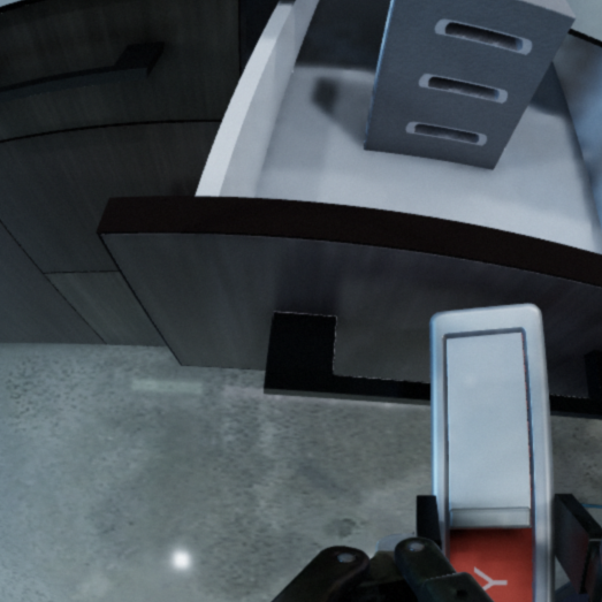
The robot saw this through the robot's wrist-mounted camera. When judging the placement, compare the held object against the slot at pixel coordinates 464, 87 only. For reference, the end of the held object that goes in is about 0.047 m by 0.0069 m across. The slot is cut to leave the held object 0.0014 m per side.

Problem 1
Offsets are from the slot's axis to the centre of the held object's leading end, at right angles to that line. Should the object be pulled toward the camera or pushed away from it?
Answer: pushed
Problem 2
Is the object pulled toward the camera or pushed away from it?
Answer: pulled
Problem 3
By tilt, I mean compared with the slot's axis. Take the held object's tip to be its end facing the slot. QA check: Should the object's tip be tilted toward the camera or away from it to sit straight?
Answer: The tip should be tilted 2° away from the camera.
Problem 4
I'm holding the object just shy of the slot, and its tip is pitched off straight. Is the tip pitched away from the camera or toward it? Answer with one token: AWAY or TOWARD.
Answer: TOWARD
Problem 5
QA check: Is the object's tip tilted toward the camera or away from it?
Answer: The tip is tilted 2° toward the camera.
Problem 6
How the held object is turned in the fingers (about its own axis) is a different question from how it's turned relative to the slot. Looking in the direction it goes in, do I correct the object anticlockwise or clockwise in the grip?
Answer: clockwise
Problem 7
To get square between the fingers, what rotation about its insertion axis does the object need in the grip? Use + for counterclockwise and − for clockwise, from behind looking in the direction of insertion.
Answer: -17°
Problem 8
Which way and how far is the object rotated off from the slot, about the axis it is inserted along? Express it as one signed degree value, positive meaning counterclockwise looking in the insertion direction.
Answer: +28°
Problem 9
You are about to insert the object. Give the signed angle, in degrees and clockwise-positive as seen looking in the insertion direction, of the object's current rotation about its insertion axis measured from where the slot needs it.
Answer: -28°
